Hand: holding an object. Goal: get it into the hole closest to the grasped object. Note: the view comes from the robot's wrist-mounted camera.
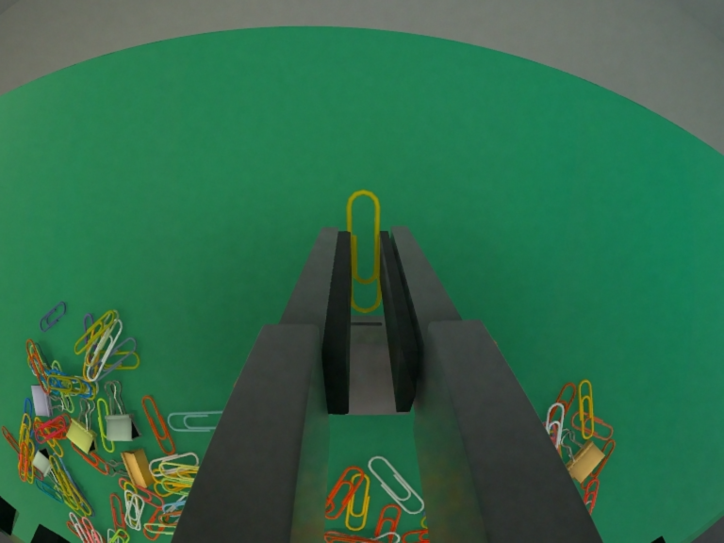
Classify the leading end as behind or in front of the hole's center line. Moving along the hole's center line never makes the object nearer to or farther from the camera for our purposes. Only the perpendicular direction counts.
in front
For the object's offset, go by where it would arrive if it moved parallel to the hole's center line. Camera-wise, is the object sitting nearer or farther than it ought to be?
nearer
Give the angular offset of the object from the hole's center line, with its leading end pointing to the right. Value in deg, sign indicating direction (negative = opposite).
+1
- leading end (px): (364,312)
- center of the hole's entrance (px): (365,324)
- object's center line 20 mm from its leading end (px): (365,241)
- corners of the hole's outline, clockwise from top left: (349,322), (382,322), (382,325), (349,325)
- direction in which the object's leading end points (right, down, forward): [0.00, 0.91, 0.41]
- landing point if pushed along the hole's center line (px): (364,329)
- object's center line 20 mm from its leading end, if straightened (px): (366,241)
